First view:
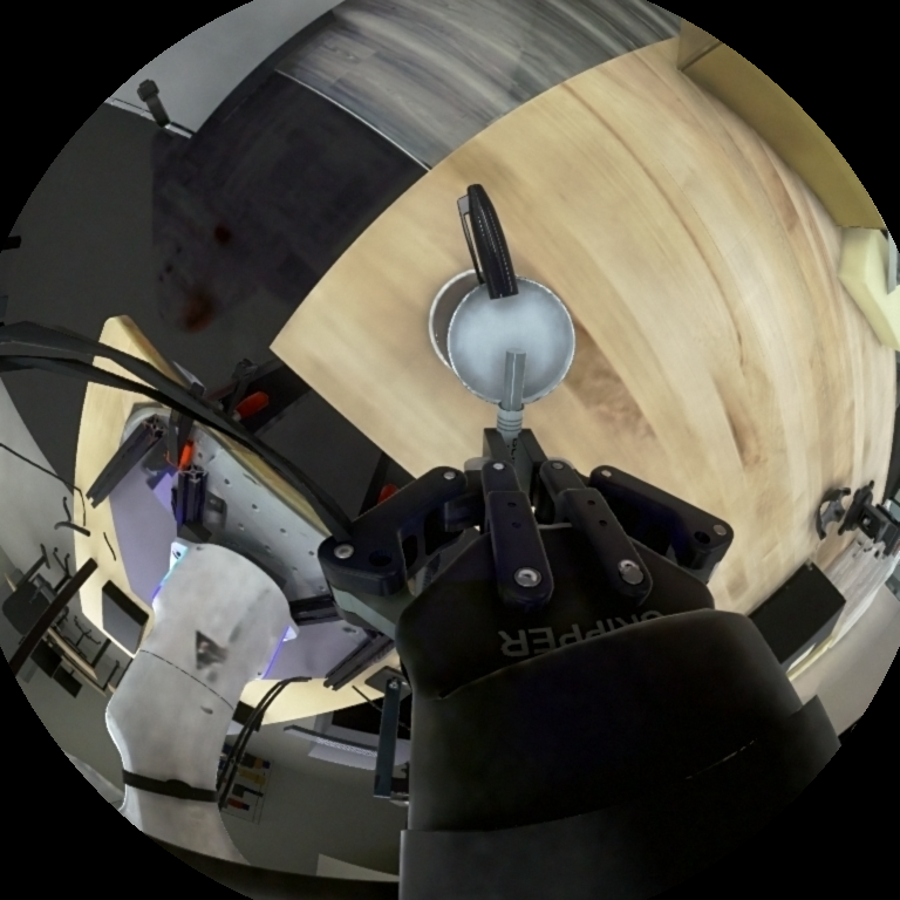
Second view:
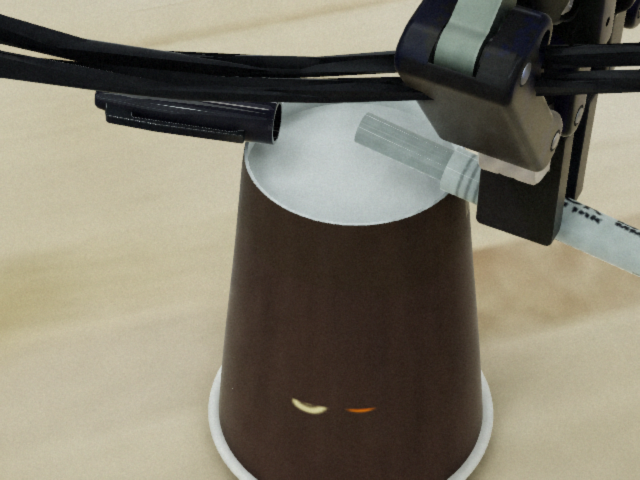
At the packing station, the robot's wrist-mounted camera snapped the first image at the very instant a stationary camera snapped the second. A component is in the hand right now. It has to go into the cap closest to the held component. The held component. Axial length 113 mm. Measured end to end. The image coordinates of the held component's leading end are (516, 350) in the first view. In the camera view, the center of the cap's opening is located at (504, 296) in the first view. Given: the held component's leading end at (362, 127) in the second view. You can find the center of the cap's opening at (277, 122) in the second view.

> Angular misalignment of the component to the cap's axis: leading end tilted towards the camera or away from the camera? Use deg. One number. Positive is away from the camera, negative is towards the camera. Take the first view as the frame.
-5
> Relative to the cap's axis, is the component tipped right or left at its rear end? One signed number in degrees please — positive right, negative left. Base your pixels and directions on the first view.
-16
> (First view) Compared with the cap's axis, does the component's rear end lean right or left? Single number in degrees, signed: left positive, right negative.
16
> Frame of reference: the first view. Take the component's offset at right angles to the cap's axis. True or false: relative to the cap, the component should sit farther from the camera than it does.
True
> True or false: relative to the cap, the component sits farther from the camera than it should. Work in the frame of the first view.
False
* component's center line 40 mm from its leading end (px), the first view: (508, 430)
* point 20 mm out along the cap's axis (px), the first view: (515, 341)
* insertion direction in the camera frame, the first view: [-0.26, -0.87, -0.43]
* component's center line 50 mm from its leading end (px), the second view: (530, 203)
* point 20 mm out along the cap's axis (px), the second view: (349, 132)
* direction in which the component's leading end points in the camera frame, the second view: [-0.88, -0.41, 0.23]
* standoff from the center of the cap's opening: 23.6 mm
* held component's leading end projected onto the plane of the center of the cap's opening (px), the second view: (276, 114)
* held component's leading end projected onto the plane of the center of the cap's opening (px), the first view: (504, 297)
